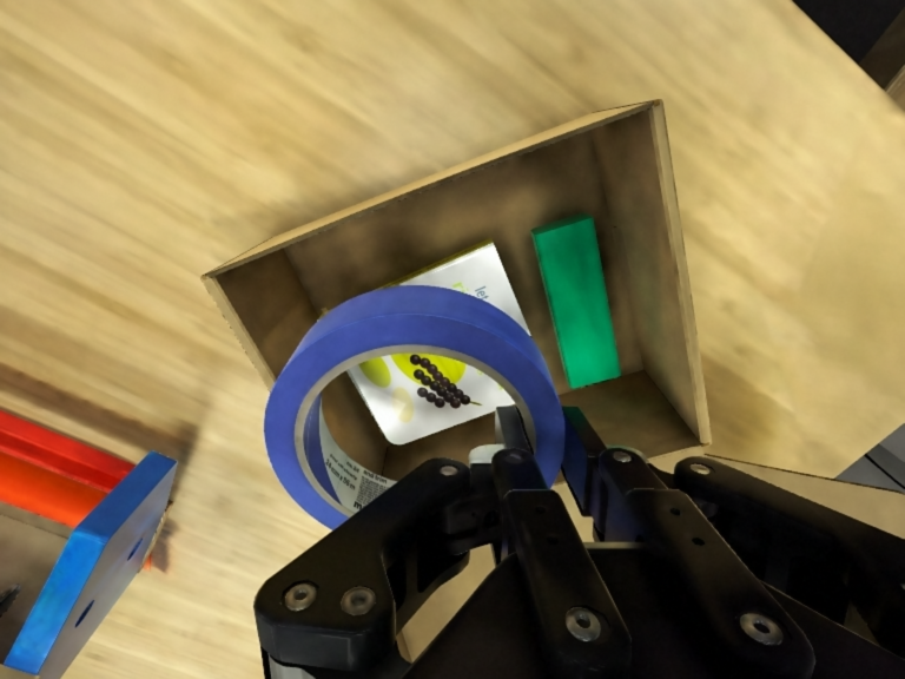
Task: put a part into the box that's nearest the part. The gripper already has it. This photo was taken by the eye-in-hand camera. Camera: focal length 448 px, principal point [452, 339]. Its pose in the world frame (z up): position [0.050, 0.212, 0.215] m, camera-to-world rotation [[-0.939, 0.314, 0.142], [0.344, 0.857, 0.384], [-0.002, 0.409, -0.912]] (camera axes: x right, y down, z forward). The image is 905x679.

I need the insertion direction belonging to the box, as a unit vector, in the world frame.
[0.00, 0.00, -1.00]
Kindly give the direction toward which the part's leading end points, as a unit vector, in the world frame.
[-0.01, -0.04, -1.00]
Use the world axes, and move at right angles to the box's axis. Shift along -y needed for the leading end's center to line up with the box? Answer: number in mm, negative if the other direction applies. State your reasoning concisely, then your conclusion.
Move right ≈ 24.0 mm, along [-0.94, 0.35, 0.00]
Move farther from the camera ≈ -7.5 mm, along [0.35, 0.94, 0.00]
y: 24.0 × 0.35 + -7.5 × 0.94 = 1.3 mm
Final answer: -1.3
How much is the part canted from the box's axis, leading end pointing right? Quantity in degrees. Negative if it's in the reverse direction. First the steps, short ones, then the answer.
Leading end at [420, 409]
20 mm back along its center line: [416, 442]
If it were straight, that would be at [416, 440]
The difference has a component of 0.3 px right
At about 2.86 px/mm, that's 0.3 / 2.86 = 0.1 mm
Its back end leans asin(0.1 / 20) = 0° that way
Final answer: 0
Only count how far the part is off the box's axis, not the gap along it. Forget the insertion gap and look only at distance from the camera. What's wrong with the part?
Too far from the camera.
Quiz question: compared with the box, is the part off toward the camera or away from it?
Away from it
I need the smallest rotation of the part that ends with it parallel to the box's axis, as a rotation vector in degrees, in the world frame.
[2, -1, 0]
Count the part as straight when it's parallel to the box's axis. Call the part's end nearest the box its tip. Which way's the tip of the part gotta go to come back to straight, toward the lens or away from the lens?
Away
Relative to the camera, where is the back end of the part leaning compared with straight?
Away from the camera
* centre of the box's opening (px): [480, 372]
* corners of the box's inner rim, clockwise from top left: [210, 273], [645, 105], [704, 454], [374, 544]
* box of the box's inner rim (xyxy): [210, 105, 704, 544]
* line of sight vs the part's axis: 36°
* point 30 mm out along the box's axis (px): [484, 412]
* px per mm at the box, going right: 2.4
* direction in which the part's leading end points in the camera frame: [0.00, -0.45, 0.89]
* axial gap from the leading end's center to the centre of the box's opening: 16.5 mm
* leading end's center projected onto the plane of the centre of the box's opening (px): [422, 387]
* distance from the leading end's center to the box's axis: 25.2 mm
